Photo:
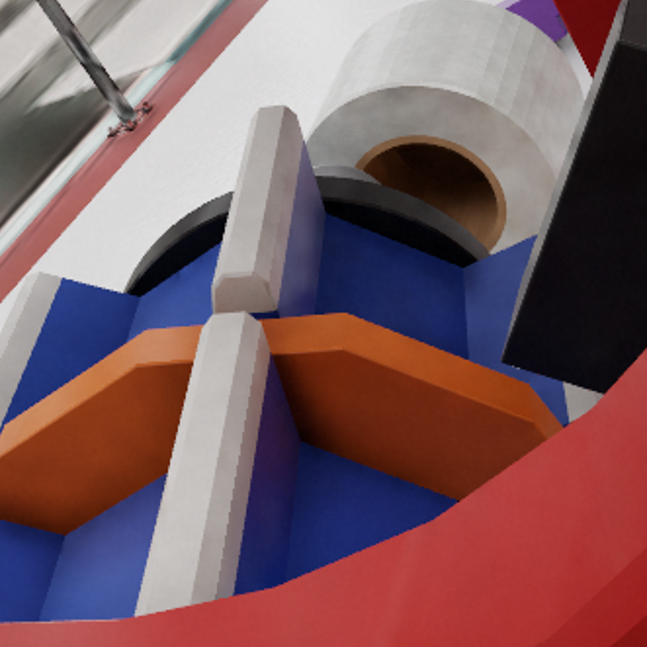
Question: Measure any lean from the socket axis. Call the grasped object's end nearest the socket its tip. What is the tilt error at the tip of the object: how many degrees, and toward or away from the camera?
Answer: 12° away from the camera
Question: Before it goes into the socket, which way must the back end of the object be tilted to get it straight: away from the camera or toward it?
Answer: The back end must be tilted 12° away from the camera.
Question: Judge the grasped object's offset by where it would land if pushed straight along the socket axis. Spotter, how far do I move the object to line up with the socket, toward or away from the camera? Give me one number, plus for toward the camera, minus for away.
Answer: +5.0 mm
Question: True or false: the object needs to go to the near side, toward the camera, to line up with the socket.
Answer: True
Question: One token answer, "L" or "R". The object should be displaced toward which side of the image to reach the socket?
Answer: R
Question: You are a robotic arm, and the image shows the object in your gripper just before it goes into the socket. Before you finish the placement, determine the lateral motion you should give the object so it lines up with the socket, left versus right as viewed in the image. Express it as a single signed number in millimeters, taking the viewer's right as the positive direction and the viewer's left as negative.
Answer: +11.4 mm
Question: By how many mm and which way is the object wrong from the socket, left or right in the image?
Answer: 11.4 mm left
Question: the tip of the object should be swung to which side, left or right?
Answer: right
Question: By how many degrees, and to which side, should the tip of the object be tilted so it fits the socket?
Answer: 8° to the right
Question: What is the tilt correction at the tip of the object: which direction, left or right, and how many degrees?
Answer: Right, 8°
